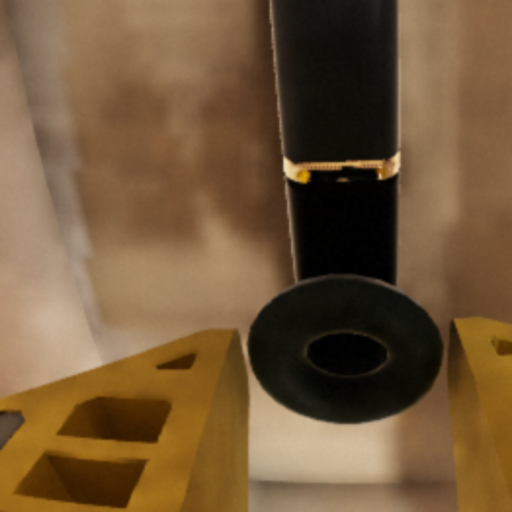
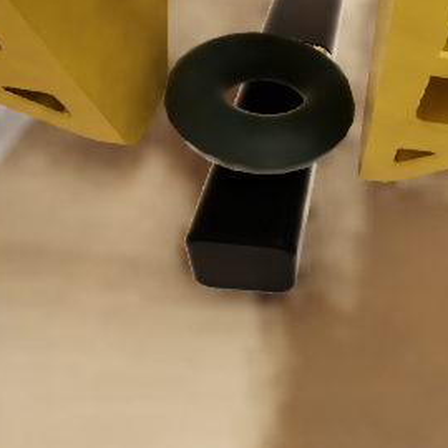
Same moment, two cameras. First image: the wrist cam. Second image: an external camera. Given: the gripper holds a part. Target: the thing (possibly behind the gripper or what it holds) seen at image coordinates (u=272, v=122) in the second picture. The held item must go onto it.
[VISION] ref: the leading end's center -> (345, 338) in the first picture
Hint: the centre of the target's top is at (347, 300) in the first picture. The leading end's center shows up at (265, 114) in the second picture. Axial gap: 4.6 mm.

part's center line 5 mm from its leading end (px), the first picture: (346, 364)
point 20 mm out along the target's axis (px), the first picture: (350, 412)
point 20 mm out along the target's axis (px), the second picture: (271, 13)
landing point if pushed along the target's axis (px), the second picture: (265, 135)
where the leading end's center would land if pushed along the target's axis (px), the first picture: (345, 316)

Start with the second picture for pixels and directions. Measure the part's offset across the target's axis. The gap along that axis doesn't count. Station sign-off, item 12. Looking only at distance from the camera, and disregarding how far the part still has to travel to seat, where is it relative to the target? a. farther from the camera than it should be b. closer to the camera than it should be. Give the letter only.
b

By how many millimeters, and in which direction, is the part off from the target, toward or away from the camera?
3.1 mm toward the camera

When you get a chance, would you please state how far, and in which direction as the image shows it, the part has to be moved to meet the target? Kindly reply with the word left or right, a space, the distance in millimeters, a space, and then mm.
right 1.0 mm

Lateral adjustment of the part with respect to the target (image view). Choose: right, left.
Right

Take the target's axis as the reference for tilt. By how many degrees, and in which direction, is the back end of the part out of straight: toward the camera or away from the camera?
2°, away from the camera

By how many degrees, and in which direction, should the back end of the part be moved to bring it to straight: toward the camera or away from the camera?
2°, toward the camera
